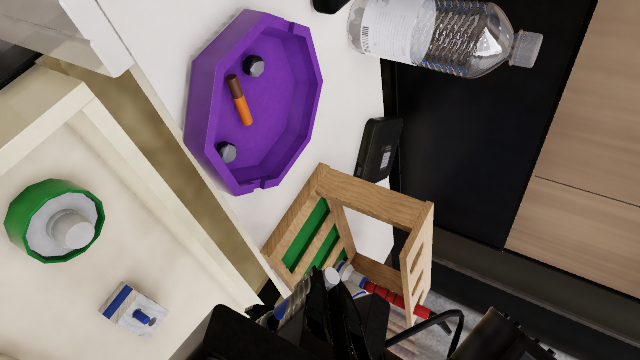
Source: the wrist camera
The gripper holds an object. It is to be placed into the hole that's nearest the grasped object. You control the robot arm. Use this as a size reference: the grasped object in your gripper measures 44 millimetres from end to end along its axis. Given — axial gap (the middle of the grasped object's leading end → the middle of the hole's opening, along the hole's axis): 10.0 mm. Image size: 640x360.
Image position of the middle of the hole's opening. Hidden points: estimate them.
(276, 322)

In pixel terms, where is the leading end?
(279, 313)

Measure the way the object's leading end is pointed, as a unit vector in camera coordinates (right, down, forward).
[-0.60, 0.58, 0.56]

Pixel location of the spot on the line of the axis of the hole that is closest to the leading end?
(283, 317)

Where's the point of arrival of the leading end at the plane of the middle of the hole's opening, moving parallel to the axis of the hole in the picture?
(272, 318)

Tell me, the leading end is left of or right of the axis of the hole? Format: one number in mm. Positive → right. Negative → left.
-2

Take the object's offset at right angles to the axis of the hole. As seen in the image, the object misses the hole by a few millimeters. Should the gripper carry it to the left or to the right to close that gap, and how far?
To the right, 2 mm

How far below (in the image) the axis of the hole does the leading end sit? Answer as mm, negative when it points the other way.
-2

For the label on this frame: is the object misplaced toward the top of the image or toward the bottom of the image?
Top

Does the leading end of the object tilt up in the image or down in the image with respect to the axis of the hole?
down
